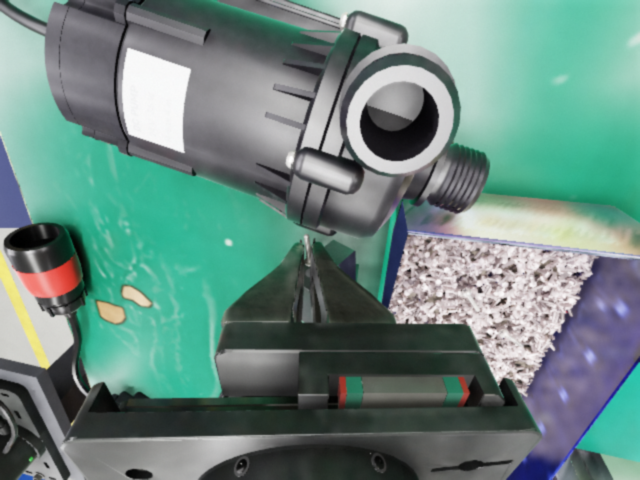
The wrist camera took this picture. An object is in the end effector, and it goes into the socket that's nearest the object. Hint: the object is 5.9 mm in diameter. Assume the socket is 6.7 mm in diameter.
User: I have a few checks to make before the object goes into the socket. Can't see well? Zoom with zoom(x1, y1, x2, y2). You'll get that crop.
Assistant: zoom(260, 190, 360, 290)
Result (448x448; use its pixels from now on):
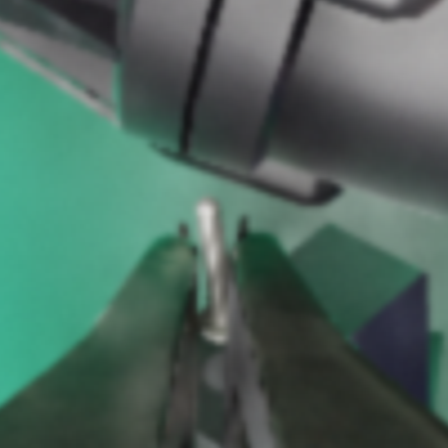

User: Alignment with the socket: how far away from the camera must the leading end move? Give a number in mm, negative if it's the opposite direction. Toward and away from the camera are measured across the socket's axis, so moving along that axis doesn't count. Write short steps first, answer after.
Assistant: Leading end at (225, 331), socket at (232, 370)
Gap along the axis ≈ 2.4 mm
Pushed straight in, it lands at (227, 345)
Its miss has a component of 24.8 px further from the camera
Scale that way ≈ 6.28 px/mm
Offset = 24.8 / 6.28 = 3.9 mm
Answer: -3.9

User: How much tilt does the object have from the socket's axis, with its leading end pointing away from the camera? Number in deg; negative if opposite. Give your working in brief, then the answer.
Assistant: If it were straight, the object would be seen about 46° from end-on
It's seen about 45° from end-on
Its tail end leans 46 - 45 = 1° nearer to the camera, so its leading end points further from the camera
Answer: 1

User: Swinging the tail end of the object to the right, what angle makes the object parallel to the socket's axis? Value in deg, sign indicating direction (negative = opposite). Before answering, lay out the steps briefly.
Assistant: Leading end at (225, 331)
20 mm back along its center line: (206, 197)
If it were straight, that would be at (208, 196)
The difference has a component of 2.0 px to the left
At about 9.49 px/mm, that's 2.0 / 9.49 = 0.2 mm
Its tail end leans asin(0.2 / 20) = 1° that way, so its leading end points to the right
Answer: 1

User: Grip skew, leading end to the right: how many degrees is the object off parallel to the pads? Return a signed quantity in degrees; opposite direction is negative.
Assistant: 7
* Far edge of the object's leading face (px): (223, 312)
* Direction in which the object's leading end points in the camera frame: [0.08, 0.75, 0.66]
